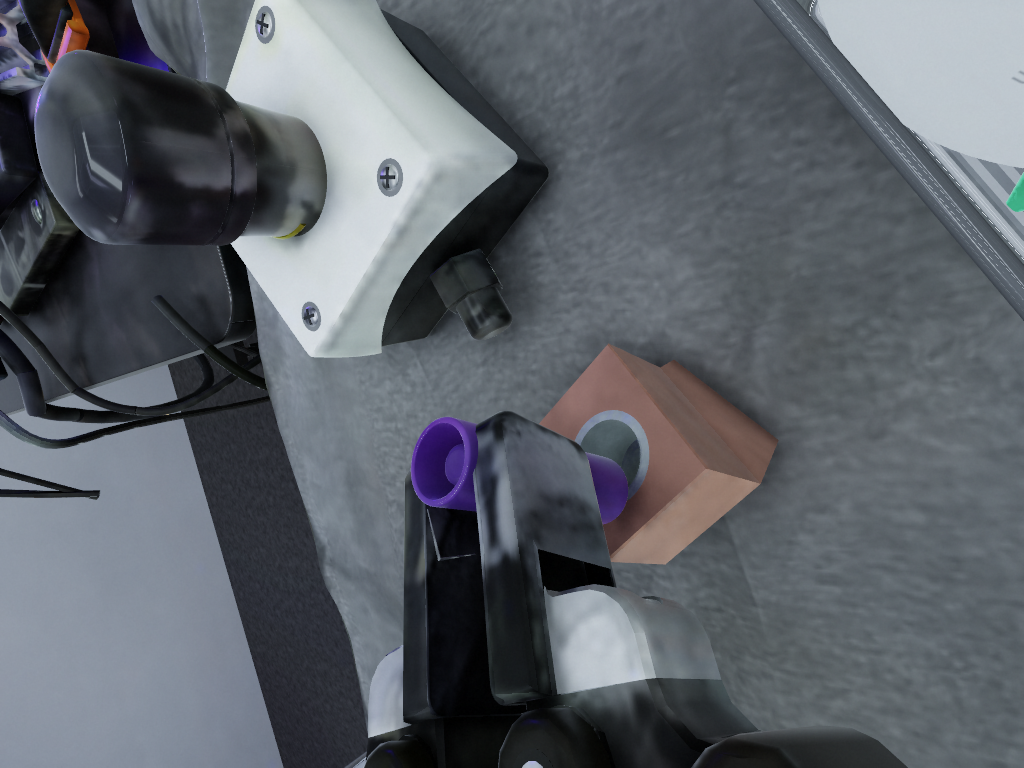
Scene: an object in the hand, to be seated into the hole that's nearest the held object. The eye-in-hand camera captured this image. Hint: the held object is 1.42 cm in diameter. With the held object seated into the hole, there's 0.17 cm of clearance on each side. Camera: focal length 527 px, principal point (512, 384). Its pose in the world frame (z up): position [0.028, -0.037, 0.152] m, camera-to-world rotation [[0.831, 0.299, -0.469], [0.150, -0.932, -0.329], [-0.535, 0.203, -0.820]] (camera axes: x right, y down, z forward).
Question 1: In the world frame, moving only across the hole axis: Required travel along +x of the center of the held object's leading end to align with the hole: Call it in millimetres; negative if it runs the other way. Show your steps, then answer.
Move toward the bottom of the picture ≈ -7.3 mm, along [0.18, -0.89, 0.41]
Move to the far side ≈ 3.8 mm, along [-0.91, -0.31, -0.29]
x: -7.3 × 0.18 + 3.8 × -0.91 = -4.8 mm
So: -4.8
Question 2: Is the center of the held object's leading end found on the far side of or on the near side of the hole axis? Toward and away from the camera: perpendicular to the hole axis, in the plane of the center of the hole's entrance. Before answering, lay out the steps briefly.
Leading end at (599, 490), hole at (607, 457)
Gap along the axis ≈ 5.3 mm
Pushed straight in, it lands at (614, 493)
Its miss has a component of 13.7 px to the near side
Scale that way ≈ 3.63 px/mm
Offset = 13.7 / 3.63 = 3.8 mm
So: Near side
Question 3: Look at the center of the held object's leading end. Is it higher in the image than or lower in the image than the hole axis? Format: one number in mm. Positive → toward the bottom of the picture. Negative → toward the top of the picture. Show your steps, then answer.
Leading end at (599, 490), hole at (607, 457)
Gap along the axis ≈ 5.3 mm
Pushed straight in, it lands at (614, 493)
Its miss has a component of 33.0 px toward the bottom of the picture
Scale that way ≈ 4.54 px/mm
Offset = 33.0 / 4.54 = 7.3 mm
So: 7.3
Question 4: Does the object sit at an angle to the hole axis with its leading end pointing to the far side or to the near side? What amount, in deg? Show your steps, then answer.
Leading end at (599, 490)
30 mm back along its center line: (503, 472)
If it were straight, that would be at (492, 470)
The difference has a component of 10.5 px to the near side
At about 3.71 px/mm, that's 10.5 / 3.71 = 2.8 mm
Its back end leans asin(2.8 / 30) = 5° that way, so its leading end points to the far side
So: 5° to the far side
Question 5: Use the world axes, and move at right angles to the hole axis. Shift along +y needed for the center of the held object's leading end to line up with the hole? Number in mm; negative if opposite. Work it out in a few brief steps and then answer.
Move toward the bottom of the picture ≈ -7.3 mm, along [0.18, -0.89, 0.41]
Move to the far side ≈ 3.8 mm, along [-0.91, -0.31, -0.29]
y: -7.3 × -0.89 + 3.8 × -0.31 = 5.3 mm
So: 5.3
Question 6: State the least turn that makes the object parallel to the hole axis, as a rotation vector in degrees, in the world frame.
[1, -5, 2]
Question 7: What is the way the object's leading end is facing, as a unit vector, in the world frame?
[0.30, -0.36, -0.88]
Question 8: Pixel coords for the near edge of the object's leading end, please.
(628, 497)
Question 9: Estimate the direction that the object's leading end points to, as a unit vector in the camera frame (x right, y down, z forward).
[0.67, 0.24, 0.70]
